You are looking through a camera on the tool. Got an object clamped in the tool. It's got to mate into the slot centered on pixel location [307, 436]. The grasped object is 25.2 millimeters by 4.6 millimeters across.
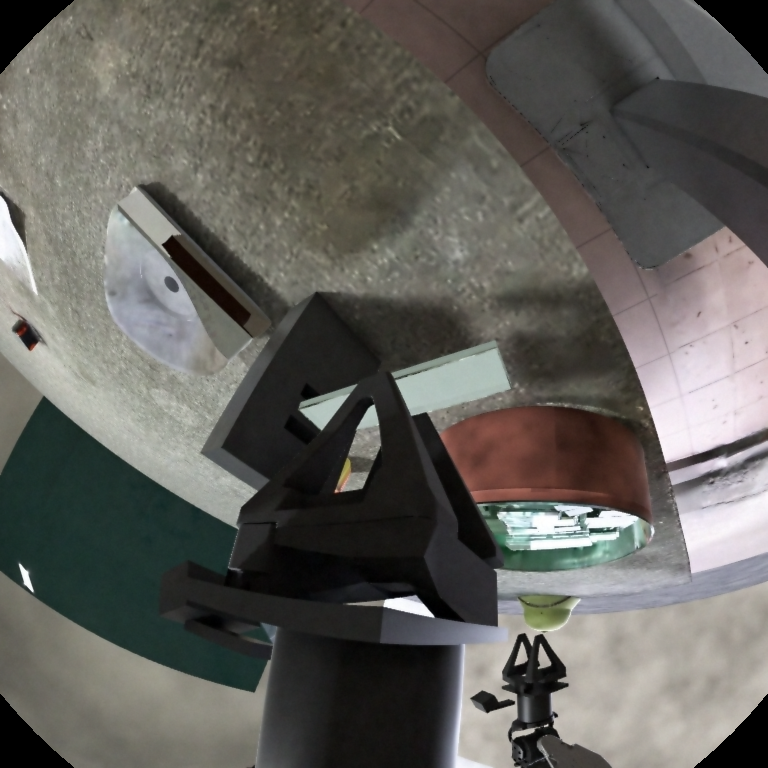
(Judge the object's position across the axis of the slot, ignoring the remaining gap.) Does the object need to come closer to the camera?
Yes.

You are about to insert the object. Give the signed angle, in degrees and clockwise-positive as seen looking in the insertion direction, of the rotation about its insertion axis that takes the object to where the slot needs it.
+2°

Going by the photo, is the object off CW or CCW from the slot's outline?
It's off 2° CCW.

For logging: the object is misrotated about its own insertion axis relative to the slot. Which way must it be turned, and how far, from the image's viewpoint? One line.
clockwise 2 degrees

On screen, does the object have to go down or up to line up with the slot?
Down

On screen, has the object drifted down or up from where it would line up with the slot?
Up

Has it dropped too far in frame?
No

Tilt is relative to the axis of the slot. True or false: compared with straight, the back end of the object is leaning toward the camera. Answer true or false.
false

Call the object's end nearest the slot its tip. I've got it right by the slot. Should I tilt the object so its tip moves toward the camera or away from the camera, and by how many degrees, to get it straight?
Tip away from the camera, 13°
